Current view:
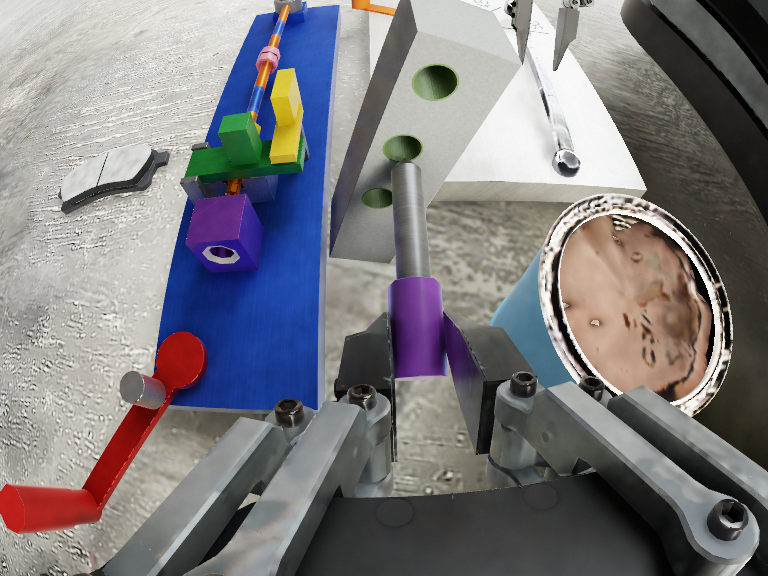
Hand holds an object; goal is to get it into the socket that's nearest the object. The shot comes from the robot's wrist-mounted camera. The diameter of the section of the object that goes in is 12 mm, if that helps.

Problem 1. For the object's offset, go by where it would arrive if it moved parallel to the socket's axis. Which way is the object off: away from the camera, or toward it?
away
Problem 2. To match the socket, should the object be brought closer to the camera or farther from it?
Closer
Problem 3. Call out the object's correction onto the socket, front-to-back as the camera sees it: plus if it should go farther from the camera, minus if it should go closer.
-5.7 mm
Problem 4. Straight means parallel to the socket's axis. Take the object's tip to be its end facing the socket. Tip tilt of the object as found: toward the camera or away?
As found, the tip is tilted 6° toward the camera.
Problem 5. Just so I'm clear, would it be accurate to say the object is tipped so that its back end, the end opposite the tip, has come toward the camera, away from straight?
No
